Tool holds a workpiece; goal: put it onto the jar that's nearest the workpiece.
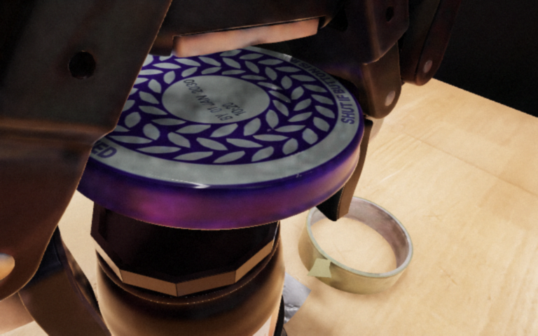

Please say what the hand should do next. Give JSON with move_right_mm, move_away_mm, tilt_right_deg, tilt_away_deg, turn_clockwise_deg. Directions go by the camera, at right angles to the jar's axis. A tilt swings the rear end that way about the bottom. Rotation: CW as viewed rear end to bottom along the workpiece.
{"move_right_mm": -7.7, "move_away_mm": 11.8, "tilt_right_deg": 0, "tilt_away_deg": 0, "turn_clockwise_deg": 0}
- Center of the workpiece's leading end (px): [216, 121]
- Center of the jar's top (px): [191, 200]
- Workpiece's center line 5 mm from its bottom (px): [217, 102]
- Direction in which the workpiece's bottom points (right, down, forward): [-0.11, 0.78, 0.62]
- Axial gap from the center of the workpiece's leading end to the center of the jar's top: 37.2 mm
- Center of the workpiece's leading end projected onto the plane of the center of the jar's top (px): [216, 225]
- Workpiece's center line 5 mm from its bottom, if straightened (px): [216, 102]
